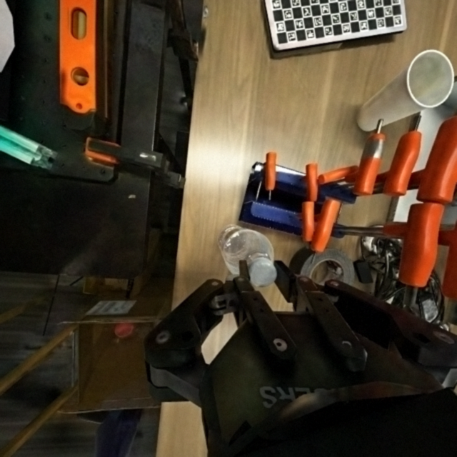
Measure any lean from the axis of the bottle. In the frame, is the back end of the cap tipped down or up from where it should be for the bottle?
down

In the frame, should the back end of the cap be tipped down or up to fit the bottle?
up

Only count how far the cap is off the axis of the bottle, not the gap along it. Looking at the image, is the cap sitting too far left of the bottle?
Yes

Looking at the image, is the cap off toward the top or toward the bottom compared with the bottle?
It's off toward the bottom of the image.

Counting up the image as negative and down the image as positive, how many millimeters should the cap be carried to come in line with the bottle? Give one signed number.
-2.6 mm
